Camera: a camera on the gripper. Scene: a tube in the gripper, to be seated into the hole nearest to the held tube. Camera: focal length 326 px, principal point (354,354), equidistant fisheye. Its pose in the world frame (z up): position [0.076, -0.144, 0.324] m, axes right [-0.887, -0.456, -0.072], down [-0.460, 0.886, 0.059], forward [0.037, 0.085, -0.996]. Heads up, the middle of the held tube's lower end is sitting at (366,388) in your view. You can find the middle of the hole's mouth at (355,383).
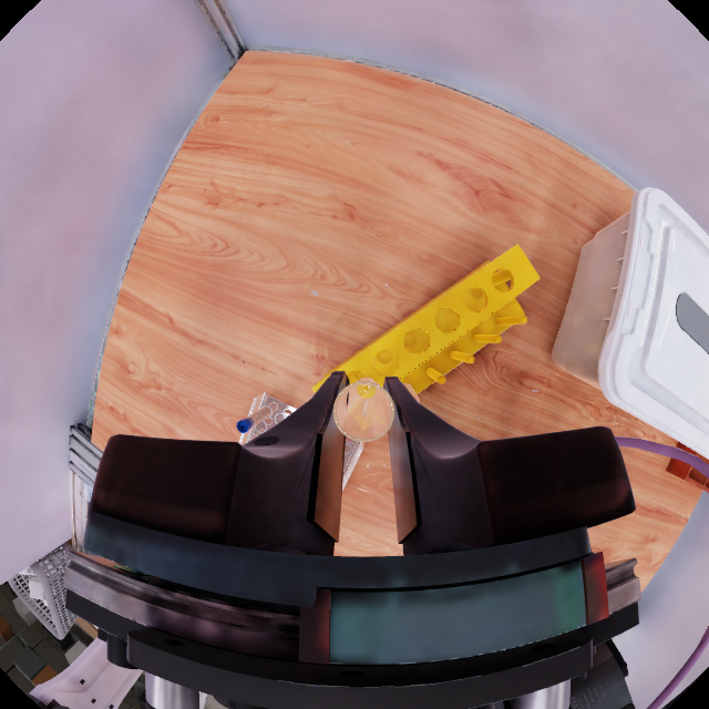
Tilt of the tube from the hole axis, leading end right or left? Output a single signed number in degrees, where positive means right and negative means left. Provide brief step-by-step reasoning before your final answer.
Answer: Leading end at (366,388)
50 mm back along its center line: (366,390)
If it were straight, that would be at (364,399)
The difference has a component of 2.1 px right
At about 1.44 px/mm, that's 2.1 / 1.44 = 1.5 mm
Its rear end leans asin(1.5 / 50) = 2° that way, so its leading end points left
Answer: -2
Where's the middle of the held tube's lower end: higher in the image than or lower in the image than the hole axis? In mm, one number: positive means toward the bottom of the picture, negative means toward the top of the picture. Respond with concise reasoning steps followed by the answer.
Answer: Leading end at (366,388), hole at (355,383)
Gap along the axis ≈ 4.5 mm
Pushed straight in, it lands at (366,387)
Its miss has a component of 3.3 px toward the bottom of the picture
Scale that way ≈ 1.15 px/mm
Offset = 3.3 / 1.15 = 2.9 mm
Answer: 2.9
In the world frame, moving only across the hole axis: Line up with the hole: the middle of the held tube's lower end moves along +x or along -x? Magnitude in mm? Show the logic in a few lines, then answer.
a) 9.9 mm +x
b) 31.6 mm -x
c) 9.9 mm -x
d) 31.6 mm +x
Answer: Move right ≈ -9.7 mm, along [-0.89, -0.46, 0.00]
Move toward the bottom of the picture ≈ -2.8 mm, along [-0.46, 0.89, 0.00]
x: -9.7 × -0.89 + -2.8 × -0.46 = 9.9 mm
Answer: a
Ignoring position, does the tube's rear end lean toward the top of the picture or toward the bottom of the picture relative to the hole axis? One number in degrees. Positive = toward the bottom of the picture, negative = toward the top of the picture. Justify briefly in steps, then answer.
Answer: Leading end at (366,388)
50 mm back along its center line: (366,390)
If it were straight, that would be at (364,399)
The difference has a component of 8.7 px toward the top of the picture
At about 1.42 px/mm, that's 8.7 / 1.42 = 6.1 mm
Its rear end leans asin(6.1 / 50) = 7° that way, so its leading end points toward the bottom of the picture
Answer: -7
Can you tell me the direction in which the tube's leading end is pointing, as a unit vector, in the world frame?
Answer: [-0.03, 0.12, -0.99]
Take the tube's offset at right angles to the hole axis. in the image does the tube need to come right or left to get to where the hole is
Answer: left
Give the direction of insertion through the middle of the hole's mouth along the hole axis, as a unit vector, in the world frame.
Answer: [0.00, 0.00, -1.00]
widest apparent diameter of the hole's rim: 26 px
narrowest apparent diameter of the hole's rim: 25 px
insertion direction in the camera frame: [0.07, -0.06, 1.00]
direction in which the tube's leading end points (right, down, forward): [0.04, 0.06, 1.00]
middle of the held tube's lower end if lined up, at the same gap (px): (355,384)
